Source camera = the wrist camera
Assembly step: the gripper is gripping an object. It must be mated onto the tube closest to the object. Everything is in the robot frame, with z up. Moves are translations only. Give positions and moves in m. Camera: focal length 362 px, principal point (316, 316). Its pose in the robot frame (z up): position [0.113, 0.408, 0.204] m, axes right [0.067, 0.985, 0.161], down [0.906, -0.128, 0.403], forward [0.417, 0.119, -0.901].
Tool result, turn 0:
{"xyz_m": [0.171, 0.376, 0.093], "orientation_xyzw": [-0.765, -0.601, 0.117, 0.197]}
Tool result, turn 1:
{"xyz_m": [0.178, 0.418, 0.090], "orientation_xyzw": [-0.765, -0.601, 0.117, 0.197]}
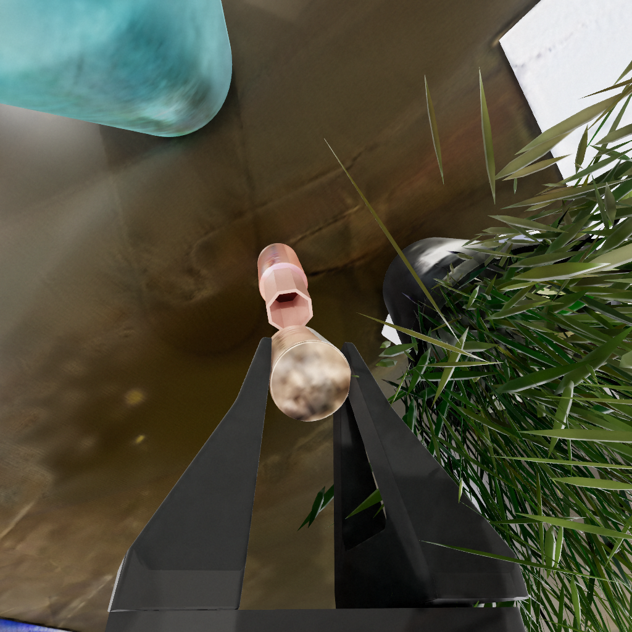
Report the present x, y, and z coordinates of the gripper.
[0.178, 0.418, 0.090]
